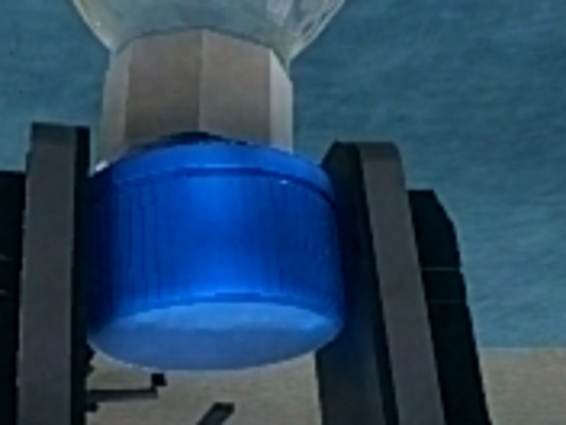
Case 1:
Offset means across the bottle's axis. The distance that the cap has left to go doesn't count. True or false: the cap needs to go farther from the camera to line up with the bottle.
True
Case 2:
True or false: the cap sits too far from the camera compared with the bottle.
False
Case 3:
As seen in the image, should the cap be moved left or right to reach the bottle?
Left
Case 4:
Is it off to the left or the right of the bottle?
right
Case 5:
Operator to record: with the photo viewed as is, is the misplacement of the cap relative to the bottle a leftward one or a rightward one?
Rightward
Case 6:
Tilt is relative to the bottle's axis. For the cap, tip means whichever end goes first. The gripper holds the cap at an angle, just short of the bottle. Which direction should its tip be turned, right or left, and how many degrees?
Right, 5 degrees
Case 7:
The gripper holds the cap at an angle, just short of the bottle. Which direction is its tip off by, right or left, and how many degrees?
Left, 5 degrees
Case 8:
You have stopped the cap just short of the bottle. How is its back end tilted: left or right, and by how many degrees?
Right, 5°
